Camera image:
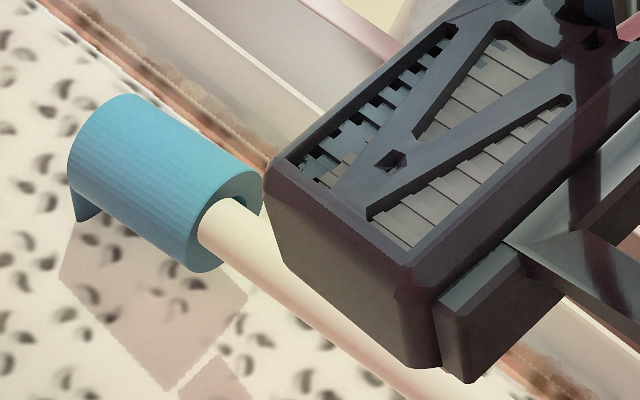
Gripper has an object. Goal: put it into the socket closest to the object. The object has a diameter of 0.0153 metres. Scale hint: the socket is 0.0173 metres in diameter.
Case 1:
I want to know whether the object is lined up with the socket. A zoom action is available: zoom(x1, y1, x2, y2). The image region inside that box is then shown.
zoom(160, 80, 420, 340)
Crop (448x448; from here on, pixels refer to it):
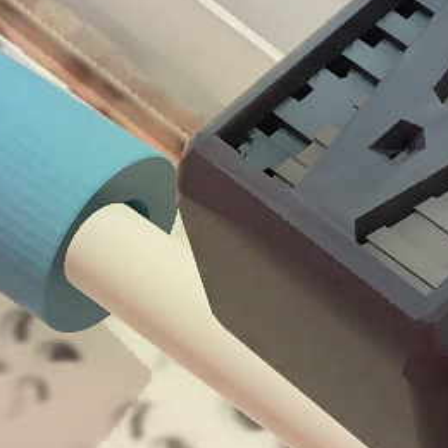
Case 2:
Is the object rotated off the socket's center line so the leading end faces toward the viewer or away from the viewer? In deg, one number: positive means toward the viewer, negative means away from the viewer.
-6
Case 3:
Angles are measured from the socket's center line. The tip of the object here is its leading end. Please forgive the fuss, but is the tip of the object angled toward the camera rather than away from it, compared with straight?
No
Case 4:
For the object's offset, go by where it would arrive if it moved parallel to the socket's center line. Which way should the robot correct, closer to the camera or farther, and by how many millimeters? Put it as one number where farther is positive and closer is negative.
+9 mm
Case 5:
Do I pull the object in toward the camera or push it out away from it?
Push it out away from the camera, 9 mm.
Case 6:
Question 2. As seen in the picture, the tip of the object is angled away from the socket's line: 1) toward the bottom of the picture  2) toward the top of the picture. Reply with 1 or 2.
2
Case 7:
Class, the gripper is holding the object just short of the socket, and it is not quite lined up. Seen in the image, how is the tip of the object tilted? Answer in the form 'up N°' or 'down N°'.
up 2°
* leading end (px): [100, 245]
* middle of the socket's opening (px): [114, 245]
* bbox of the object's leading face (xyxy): [64, 203, 135, 286]
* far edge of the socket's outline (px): [133, 258]
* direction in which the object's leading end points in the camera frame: [-0.71, -0.49, 0.51]
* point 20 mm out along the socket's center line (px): [207, 306]
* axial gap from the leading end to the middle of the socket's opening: 2 mm
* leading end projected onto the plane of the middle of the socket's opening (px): [88, 237]
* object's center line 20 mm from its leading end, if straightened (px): [195, 308]
